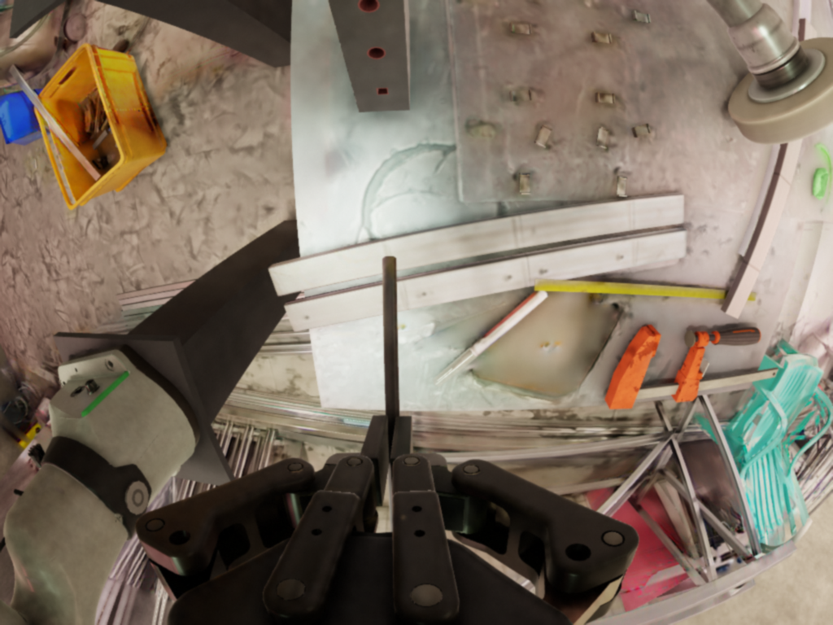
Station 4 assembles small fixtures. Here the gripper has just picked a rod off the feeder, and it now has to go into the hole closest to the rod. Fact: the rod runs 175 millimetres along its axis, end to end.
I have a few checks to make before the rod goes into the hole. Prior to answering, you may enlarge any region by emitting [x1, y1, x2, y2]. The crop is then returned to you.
[200, 0, 550, 350]
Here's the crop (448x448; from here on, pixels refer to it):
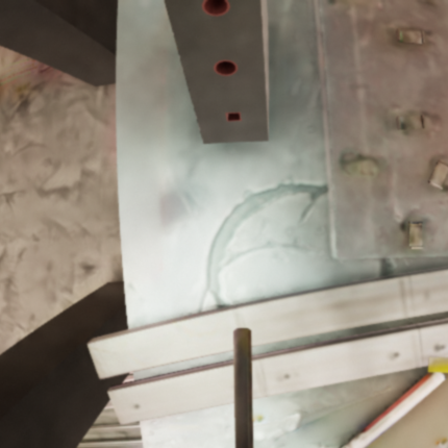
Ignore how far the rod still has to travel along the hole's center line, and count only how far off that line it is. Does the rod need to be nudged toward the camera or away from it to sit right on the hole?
Toward it
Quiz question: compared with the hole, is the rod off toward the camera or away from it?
Away from it
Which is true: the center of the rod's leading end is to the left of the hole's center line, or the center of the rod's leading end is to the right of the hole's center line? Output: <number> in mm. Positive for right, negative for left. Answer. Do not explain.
8.6
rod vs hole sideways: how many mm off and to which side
8.6 mm, right
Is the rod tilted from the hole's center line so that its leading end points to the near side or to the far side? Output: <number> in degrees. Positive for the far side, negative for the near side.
-1
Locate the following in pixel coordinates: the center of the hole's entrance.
(225, 68)
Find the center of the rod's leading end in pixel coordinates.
(242, 329)
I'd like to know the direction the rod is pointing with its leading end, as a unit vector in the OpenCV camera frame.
[-0.02, -1.00, 0.05]
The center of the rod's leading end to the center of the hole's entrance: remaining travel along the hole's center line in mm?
112.2 mm
